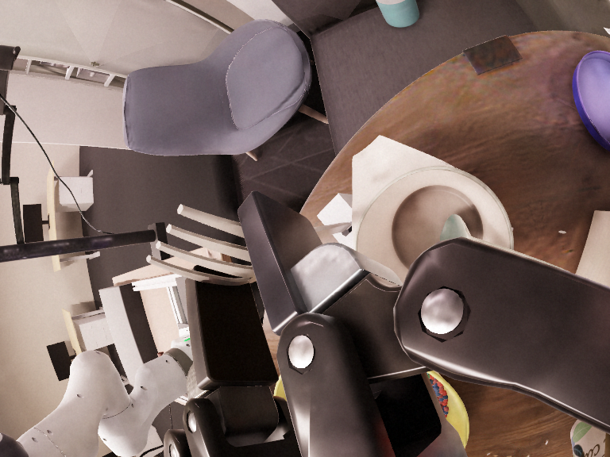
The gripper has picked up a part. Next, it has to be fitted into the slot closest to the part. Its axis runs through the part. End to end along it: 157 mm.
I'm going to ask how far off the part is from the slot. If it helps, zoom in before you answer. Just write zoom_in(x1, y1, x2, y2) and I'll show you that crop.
zoom_in(290, 180, 390, 280)
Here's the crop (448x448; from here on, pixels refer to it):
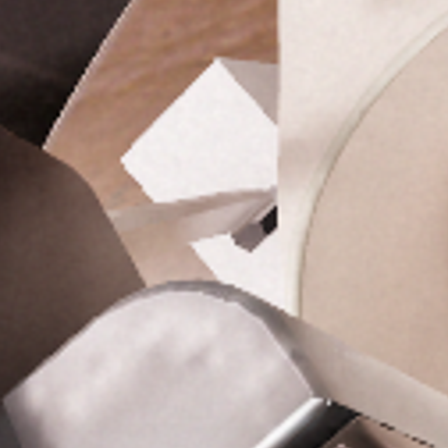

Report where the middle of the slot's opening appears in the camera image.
(261, 219)

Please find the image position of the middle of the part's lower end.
(250, 211)

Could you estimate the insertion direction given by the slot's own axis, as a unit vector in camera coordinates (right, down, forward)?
[0.49, -0.08, 0.87]

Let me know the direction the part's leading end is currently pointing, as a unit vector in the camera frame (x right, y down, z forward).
[0.37, -0.07, 0.93]

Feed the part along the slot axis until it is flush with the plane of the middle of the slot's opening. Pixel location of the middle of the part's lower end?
(257, 209)

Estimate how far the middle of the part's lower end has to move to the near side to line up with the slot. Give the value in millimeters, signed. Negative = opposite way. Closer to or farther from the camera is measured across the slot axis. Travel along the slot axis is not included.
0

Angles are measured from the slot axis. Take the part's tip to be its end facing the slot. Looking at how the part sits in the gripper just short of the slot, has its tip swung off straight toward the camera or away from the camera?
Its tip has swung 8° away from the camera.

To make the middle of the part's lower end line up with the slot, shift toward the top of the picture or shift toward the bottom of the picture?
down

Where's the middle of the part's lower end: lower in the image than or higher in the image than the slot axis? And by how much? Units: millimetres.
higher, 2 mm
